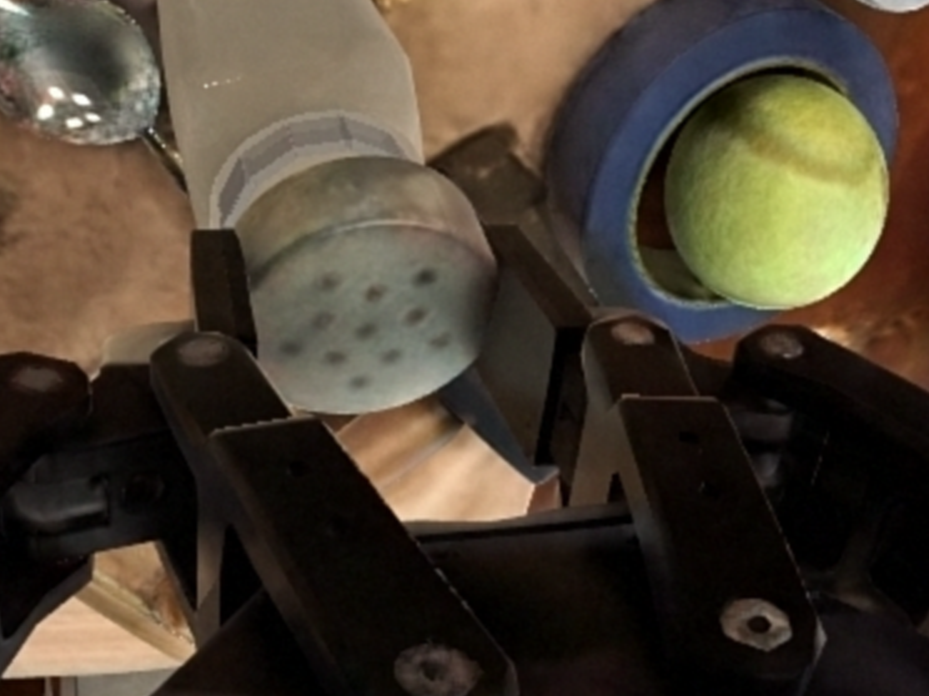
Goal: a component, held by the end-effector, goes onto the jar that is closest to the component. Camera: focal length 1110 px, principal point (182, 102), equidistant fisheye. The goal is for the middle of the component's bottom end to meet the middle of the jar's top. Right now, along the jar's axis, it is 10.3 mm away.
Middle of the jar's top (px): (329, 234)
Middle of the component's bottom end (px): (350, 257)
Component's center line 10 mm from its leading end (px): (361, 300)
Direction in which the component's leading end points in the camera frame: [-0.05, -0.53, 0.85]
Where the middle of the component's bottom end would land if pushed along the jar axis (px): (338, 222)
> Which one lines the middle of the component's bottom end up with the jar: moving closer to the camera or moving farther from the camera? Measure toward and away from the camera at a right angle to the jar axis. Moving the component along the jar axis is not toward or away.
Farther
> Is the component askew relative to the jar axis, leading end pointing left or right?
Right
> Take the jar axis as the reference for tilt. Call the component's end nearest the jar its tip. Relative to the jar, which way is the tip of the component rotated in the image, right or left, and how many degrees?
Right, 3 degrees
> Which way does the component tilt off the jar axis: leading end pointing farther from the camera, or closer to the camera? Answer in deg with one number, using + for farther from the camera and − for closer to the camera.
-4
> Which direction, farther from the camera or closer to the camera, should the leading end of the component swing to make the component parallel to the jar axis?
Farther
